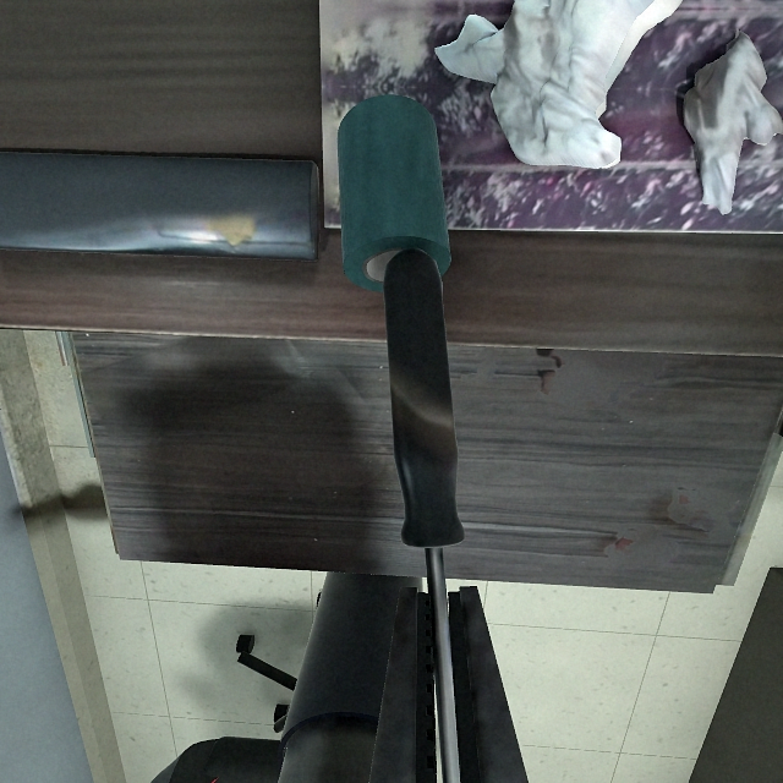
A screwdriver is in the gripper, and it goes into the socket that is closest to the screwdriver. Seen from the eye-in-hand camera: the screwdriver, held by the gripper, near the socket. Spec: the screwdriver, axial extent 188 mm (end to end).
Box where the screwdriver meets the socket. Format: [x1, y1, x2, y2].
[280, 200, 580, 500]
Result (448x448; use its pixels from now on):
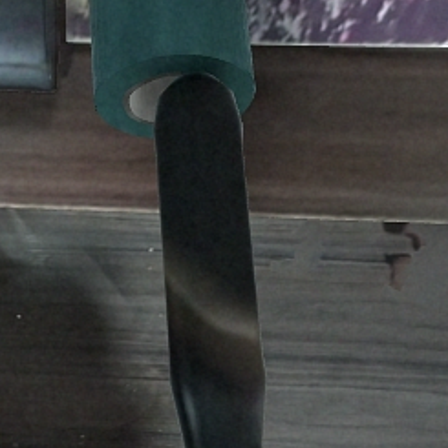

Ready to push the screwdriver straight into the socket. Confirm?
No. Swing the screwdriver's rear end 2.1 degrees towards the camera, pivoting on its leading end. Move the screwdriver 4.5 mm left and 8.4 mm away from the camera. Then guide it straight in.

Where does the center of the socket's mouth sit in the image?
[174, 101]

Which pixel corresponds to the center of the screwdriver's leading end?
[193, 79]

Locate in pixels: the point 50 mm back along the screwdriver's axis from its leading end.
[212, 309]

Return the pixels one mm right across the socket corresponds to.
4.4

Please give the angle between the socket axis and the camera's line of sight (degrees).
60.1 degrees

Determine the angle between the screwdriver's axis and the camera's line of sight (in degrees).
60.5 degrees

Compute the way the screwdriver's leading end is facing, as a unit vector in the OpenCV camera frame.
[-0.07, -0.98, 0.19]

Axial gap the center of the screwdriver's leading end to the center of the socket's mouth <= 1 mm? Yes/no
Yes

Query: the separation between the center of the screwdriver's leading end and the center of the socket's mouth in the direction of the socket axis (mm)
0.1 mm

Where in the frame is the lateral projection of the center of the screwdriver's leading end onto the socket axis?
[174, 101]

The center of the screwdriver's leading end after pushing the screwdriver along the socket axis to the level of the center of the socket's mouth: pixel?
[193, 79]

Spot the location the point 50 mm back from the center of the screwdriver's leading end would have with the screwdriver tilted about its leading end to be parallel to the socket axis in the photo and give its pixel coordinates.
[213, 308]

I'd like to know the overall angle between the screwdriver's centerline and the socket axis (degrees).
2.1 degrees
